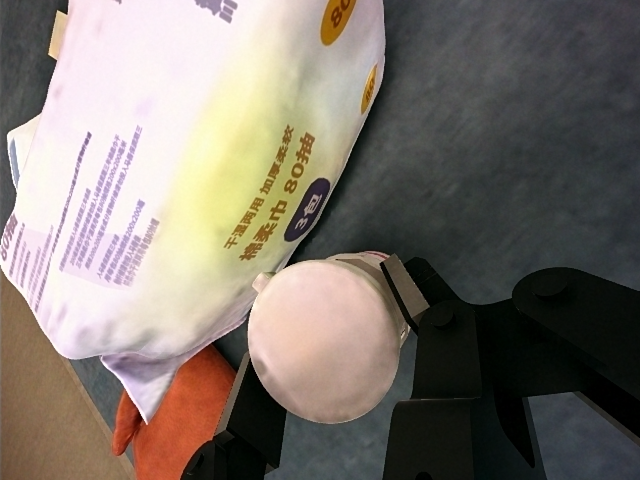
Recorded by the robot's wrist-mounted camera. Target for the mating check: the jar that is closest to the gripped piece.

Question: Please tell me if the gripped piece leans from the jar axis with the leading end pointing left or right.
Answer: Left
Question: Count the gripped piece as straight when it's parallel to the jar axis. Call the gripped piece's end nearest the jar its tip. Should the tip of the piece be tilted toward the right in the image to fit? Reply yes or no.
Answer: yes
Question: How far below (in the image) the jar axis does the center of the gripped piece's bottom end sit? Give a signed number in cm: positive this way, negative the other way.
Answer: 0.1
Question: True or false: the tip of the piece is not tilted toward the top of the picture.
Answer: True
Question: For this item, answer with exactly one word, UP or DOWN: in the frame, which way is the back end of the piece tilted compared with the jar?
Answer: UP
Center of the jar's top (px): (347, 313)
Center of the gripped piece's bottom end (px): (327, 330)
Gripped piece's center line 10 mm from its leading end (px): (319, 337)
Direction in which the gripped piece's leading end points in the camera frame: [0.31, 0.06, 0.95]
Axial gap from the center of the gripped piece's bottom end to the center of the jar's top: 1.8 cm
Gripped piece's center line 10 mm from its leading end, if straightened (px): (316, 340)
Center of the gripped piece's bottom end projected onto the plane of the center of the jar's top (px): (344, 315)
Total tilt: 9°
